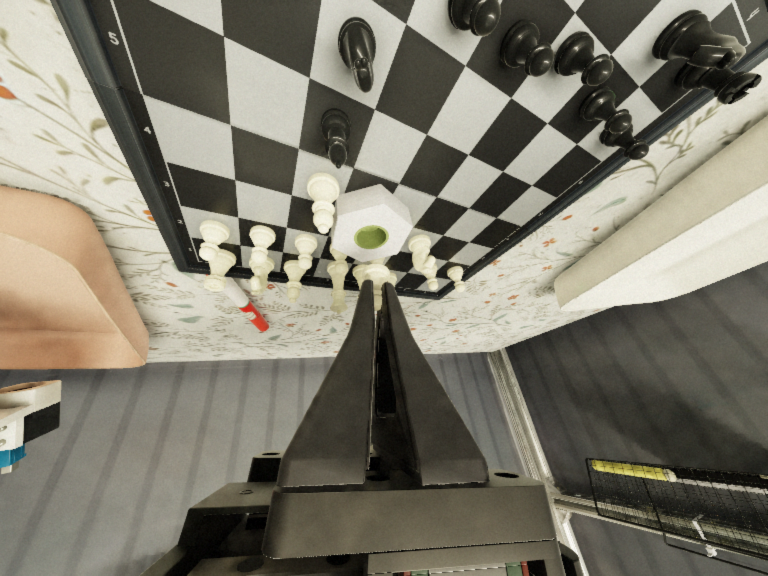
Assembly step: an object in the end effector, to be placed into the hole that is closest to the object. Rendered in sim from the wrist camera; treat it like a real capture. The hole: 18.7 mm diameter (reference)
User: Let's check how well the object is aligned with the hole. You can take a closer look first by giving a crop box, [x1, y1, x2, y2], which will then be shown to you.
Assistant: [290, 170, 450, 330]
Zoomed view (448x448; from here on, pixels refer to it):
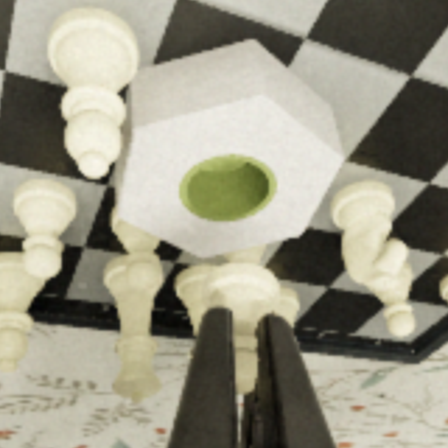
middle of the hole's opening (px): [228, 190]
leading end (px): [241, 287]
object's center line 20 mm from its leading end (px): [240, 371]
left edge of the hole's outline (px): [186, 195]
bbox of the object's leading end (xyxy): [202, 261, 279, 311]
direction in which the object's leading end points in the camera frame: [-0.01, -0.80, 0.60]
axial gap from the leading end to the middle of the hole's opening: 29.0 mm
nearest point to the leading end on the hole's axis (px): [242, 298]
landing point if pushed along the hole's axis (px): [226, 177]

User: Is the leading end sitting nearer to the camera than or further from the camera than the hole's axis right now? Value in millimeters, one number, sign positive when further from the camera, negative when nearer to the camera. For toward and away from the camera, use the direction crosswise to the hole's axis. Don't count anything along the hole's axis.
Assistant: -4.2

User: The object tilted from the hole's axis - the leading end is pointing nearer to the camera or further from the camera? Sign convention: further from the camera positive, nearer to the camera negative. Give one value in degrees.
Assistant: 8

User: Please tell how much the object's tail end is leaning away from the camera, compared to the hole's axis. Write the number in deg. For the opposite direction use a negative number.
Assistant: -8

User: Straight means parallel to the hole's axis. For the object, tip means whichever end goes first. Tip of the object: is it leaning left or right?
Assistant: Right.

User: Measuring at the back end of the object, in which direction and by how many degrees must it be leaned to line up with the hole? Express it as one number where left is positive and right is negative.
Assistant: -6°
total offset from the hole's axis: 4.2 mm
